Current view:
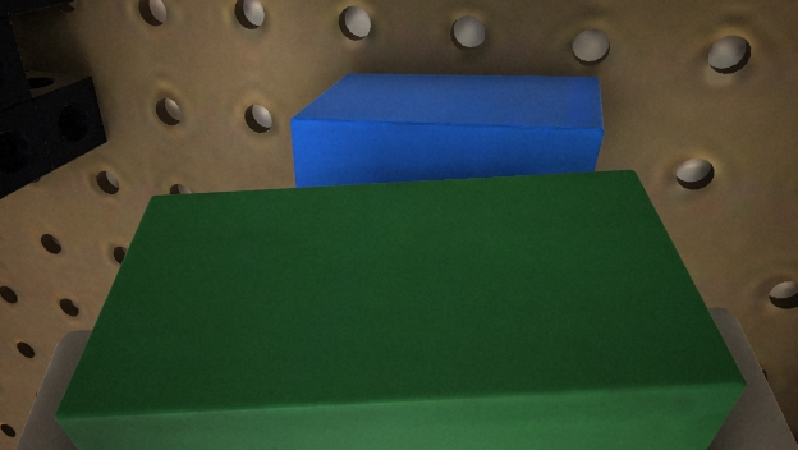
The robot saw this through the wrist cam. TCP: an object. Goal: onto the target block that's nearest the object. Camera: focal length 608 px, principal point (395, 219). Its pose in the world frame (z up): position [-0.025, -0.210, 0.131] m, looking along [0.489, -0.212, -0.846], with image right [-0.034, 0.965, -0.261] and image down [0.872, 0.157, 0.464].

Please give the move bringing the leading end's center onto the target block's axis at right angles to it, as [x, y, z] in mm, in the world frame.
[4.7, 0.1, 0.0]

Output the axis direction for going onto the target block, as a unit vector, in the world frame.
[0.00, 0.00, -1.00]

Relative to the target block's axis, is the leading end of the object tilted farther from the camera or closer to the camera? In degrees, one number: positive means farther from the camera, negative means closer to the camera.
-8

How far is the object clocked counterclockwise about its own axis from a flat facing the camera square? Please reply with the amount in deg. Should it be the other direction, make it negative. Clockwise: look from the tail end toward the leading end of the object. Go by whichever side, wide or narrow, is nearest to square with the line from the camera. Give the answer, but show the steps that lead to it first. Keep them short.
Across its leading end, its midline runs from (201, 337) to (591, 322)
Square to the camera, that would run from (201, 335) to (591, 324)
So it's rolled about 1° counterclockwise
Answer: +1

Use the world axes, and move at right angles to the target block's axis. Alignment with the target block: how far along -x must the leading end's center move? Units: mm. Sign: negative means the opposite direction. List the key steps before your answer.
Move right ≈ 1.4 mm, along [0.26, 0.97, 0.00]
Move farther from the camera ≈ 4.5 mm, along [0.97, -0.26, 0.00]
x: 1.4 × 0.26 + 4.5 × 0.97 = 4.7 mm
Answer: -4.7

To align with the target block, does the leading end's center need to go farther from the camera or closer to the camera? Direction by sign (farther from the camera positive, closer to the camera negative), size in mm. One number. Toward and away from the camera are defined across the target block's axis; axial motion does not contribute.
+4.5

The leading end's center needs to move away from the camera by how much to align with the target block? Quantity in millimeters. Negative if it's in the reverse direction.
+4.5

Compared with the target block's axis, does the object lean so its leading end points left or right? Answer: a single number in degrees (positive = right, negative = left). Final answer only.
-19

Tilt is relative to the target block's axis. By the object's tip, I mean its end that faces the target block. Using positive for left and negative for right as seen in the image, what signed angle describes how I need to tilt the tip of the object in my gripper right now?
-19°
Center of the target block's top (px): (429, 268)
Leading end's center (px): (396, 330)
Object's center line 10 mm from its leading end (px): (397, 385)
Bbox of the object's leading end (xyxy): [143, 168, 636, 435]
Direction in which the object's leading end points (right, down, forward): [-0.02, -0.66, 0.75]

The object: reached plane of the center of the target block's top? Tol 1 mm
No
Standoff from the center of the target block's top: 25.5 mm
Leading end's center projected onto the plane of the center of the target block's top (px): (430, 248)
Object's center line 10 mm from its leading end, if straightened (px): (378, 373)
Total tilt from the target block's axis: 21°
